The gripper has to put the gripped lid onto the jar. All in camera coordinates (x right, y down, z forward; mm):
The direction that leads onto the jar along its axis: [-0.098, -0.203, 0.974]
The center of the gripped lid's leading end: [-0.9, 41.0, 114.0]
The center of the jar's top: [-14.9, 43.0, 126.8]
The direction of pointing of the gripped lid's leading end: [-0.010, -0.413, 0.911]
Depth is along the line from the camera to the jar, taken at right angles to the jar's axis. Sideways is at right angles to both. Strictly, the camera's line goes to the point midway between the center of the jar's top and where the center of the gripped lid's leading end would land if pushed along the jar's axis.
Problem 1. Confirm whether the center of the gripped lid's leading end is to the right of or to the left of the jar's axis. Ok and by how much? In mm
12.9 mm right
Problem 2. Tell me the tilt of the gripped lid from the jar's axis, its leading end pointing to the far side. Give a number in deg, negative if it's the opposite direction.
-12
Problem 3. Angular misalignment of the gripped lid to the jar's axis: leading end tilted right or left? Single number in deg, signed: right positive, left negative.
5
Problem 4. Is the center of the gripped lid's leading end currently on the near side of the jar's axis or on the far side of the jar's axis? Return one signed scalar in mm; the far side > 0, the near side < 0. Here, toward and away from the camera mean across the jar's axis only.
-4.0
